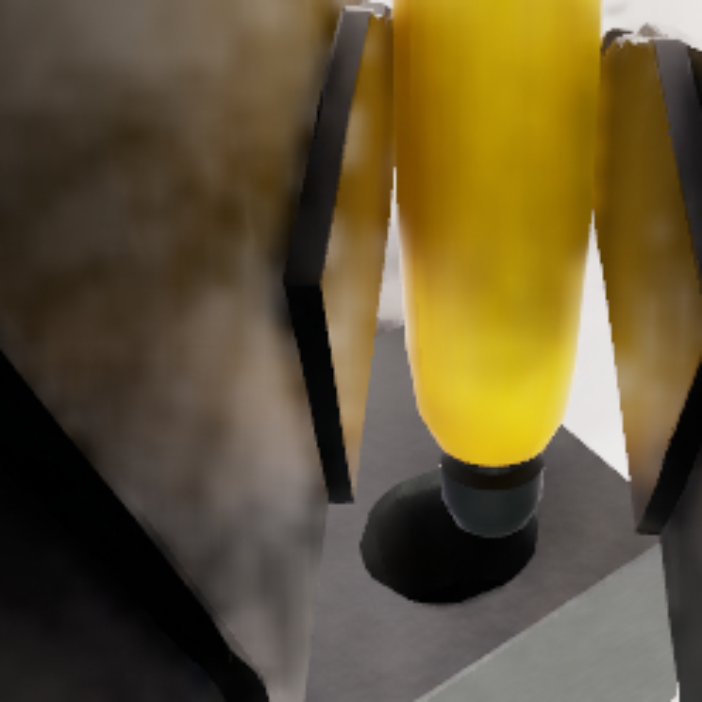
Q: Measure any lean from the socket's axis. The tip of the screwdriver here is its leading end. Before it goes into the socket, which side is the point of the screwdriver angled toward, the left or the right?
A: It's angled toward the left.
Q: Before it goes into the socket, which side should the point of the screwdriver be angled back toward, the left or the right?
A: It should be angled back toward the right.
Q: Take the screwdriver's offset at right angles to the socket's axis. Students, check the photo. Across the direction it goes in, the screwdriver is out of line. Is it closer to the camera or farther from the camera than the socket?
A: Closer
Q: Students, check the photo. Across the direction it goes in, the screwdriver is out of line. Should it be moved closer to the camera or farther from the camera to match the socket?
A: Farther
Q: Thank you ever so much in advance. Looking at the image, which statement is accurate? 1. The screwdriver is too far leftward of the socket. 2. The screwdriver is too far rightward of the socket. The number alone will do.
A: 2
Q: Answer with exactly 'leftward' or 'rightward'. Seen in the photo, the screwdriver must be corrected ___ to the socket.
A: leftward
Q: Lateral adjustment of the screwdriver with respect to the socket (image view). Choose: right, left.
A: Left
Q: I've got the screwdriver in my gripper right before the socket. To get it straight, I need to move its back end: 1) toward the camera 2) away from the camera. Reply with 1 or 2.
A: 1
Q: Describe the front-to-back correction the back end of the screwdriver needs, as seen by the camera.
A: Leaning toward the camera
